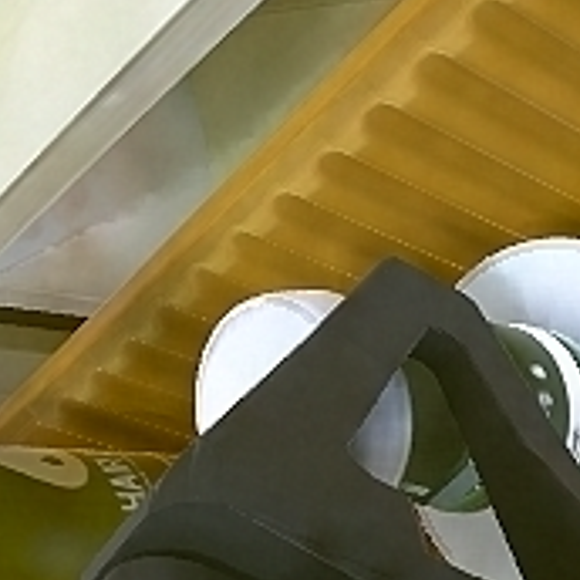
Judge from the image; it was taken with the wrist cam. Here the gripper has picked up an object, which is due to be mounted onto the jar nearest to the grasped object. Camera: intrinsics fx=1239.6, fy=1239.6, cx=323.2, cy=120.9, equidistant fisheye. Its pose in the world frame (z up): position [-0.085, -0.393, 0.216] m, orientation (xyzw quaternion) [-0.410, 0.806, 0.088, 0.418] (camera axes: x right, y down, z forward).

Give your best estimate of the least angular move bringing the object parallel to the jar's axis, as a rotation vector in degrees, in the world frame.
[2, 8, 0]
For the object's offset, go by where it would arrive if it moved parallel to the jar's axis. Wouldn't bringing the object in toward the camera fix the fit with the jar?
No
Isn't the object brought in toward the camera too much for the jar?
Yes
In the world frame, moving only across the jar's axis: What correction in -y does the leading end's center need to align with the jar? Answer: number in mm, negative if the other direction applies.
-1
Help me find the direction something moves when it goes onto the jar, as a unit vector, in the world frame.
[0.00, 0.00, -1.00]
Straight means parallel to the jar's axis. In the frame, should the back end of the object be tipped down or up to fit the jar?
up
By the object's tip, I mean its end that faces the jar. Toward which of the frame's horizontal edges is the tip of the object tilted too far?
Toward the top edge
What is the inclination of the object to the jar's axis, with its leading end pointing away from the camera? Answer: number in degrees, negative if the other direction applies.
3
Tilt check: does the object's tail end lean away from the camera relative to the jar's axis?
No
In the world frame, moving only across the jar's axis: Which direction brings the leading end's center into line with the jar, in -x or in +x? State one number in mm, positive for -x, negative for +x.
-1
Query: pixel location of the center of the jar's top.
(410, 415)
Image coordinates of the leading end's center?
(323, 409)
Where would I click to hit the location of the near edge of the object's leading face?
(414, 414)
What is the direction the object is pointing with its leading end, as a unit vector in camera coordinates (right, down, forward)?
[0.72, 0.07, 0.69]
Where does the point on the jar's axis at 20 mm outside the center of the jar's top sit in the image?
(304, 408)
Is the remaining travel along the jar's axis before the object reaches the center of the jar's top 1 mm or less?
No
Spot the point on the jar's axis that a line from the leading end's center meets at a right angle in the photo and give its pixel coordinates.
(315, 409)
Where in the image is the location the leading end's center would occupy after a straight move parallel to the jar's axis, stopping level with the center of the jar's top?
(418, 415)
